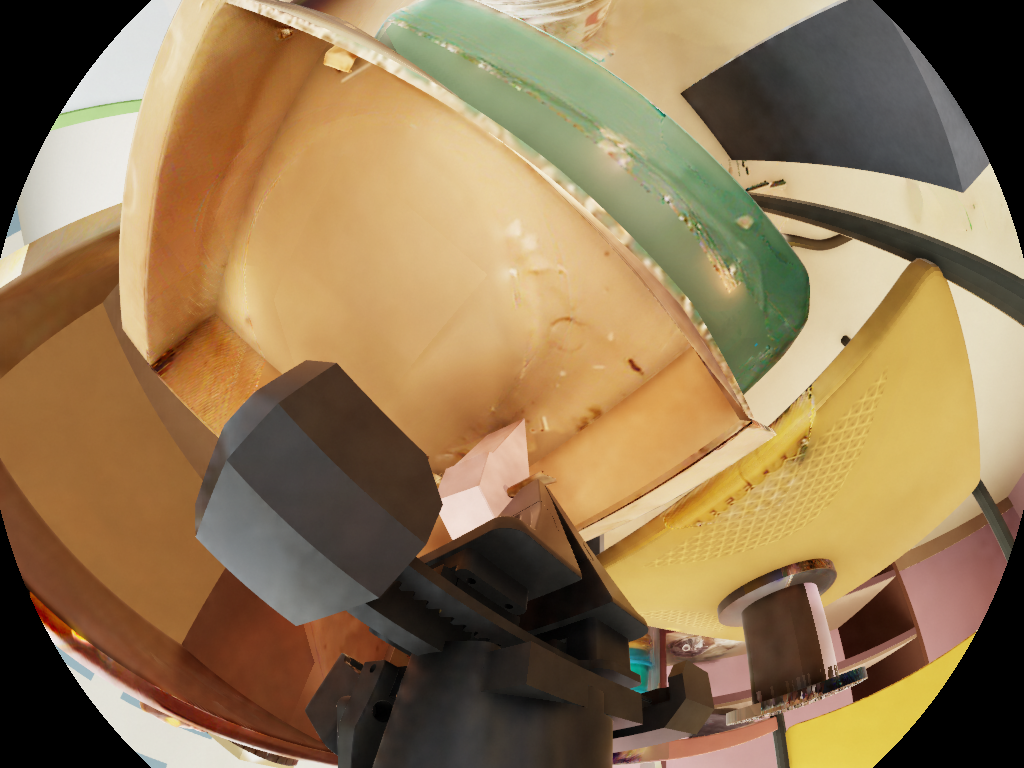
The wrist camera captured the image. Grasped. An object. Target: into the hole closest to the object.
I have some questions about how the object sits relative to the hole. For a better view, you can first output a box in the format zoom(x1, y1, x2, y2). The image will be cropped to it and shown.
zoom(480, 450, 580, 550)
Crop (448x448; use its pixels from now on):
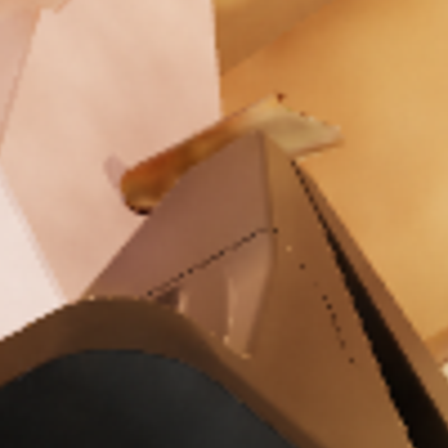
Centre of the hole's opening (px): x=128, y=188
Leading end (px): x=124, y=190
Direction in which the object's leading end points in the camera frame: [-0.89, 0.39, 0.24]
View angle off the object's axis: 69°
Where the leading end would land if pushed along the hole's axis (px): x=116, y=193
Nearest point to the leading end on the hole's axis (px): x=137, y=186
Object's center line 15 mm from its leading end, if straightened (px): x=243, y=149
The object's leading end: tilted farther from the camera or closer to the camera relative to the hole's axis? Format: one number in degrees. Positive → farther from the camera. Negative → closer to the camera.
-12
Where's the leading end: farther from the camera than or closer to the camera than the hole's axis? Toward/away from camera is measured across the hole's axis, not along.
Closer
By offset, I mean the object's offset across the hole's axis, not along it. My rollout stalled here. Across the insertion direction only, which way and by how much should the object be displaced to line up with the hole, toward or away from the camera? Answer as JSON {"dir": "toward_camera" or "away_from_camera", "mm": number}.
{"dir": "away_from_camera", "mm": 3}
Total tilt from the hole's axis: 12°
